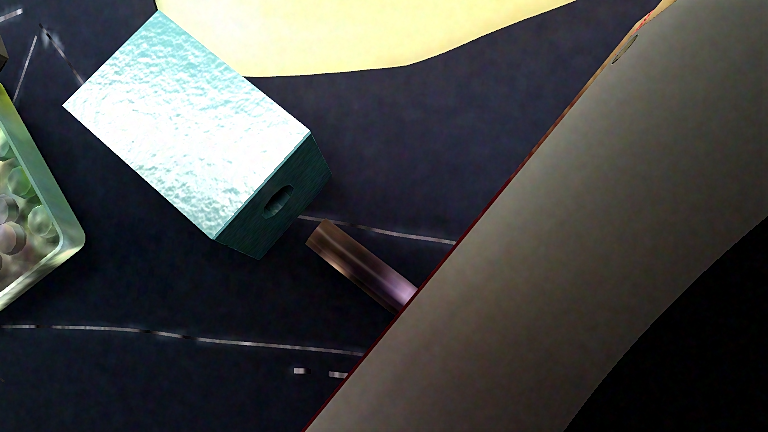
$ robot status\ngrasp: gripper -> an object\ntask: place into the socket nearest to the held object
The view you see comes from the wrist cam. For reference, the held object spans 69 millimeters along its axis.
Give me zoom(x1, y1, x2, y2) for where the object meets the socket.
zoom(210, 140, 410, 340)
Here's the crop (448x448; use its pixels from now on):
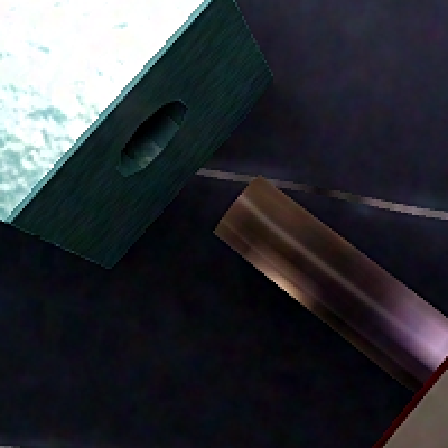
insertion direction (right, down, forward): [-0.76, -0.62, 0.18]
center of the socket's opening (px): (152, 138)
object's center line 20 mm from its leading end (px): (350, 293)
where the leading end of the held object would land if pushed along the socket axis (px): (164, 142)

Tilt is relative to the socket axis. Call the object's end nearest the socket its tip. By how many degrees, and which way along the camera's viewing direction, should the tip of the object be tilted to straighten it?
9° away from the camera

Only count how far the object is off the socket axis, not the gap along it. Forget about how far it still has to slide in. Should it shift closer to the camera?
Yes
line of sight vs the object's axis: 84 degrees
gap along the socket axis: 13.9 mm
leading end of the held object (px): (237, 204)
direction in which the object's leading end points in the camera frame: [-0.79, -0.62, 0.01]
